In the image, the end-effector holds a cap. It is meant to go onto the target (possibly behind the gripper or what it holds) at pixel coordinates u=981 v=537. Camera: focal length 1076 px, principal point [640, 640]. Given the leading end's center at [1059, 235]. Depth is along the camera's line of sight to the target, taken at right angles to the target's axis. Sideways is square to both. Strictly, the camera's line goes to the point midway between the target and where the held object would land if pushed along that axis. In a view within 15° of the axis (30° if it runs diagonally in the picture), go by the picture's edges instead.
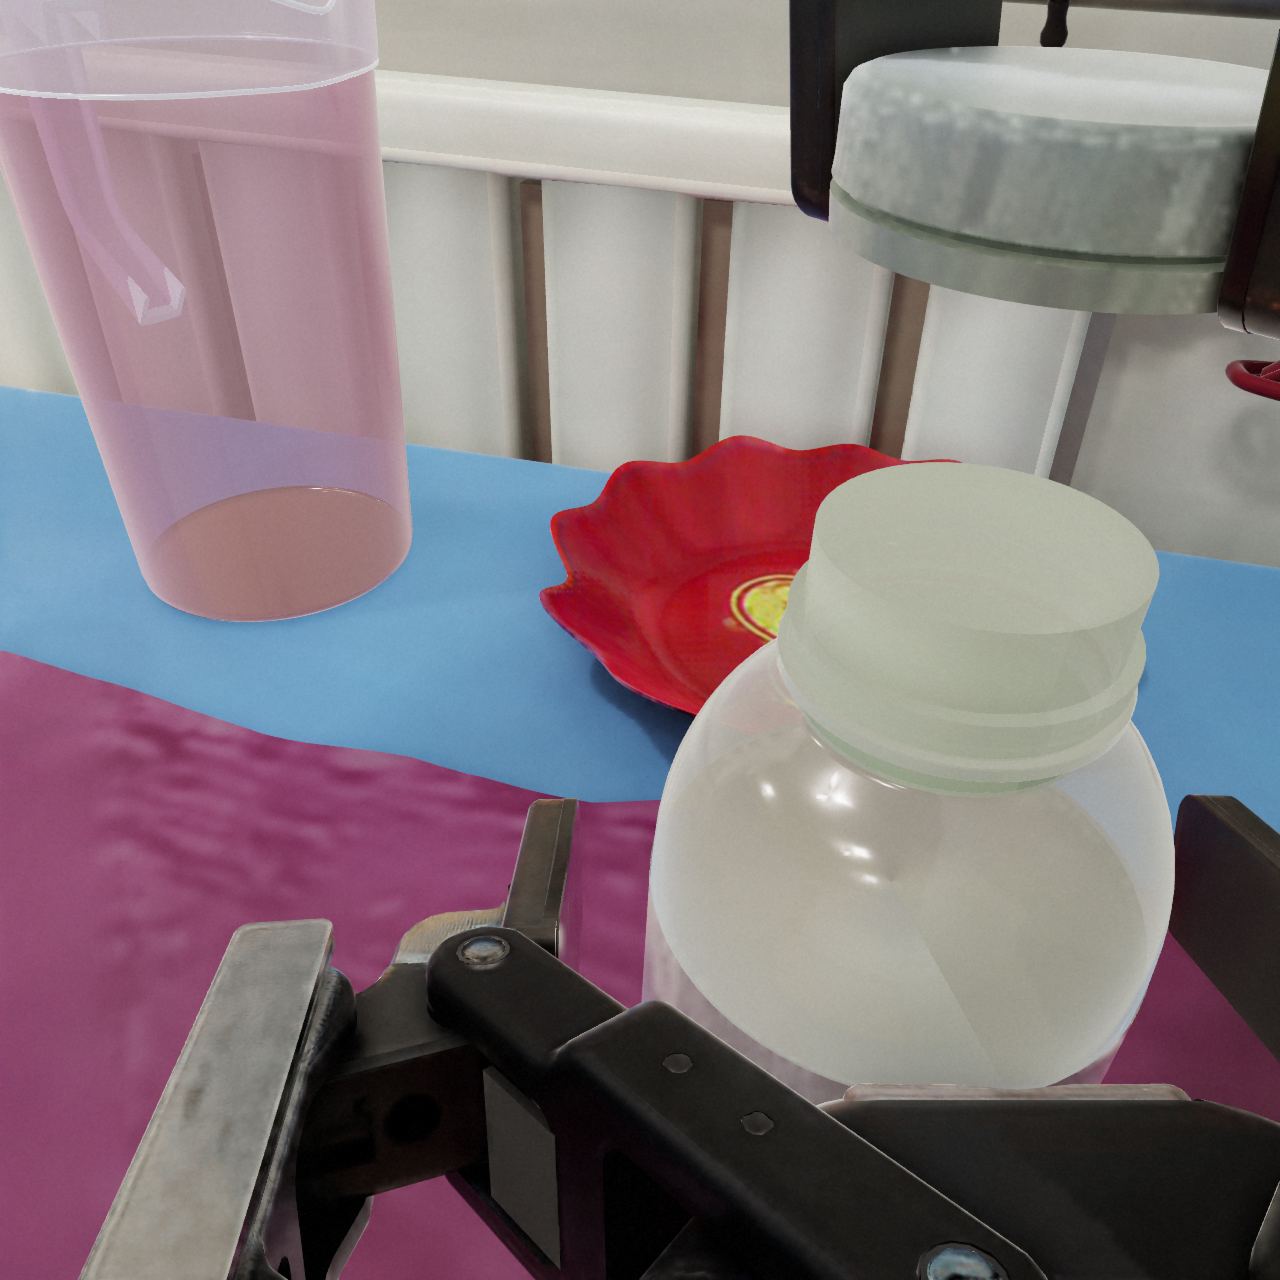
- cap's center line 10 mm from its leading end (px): [1090, 106]
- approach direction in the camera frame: [-0.01, 0.81, 0.59]
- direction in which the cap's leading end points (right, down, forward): [-0.02, 0.81, 0.59]
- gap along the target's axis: 31.8 mm
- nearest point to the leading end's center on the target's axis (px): [1053, 224]
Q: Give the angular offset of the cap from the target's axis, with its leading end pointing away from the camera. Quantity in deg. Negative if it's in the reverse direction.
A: 0.2
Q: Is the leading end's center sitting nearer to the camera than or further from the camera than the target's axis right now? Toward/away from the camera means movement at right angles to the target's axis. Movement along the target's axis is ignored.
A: nearer
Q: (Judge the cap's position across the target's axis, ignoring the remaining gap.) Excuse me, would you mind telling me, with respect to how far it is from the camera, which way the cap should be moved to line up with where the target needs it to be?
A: Farther from the camera
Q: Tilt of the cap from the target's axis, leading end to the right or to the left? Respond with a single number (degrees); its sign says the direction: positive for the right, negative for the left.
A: -0.3
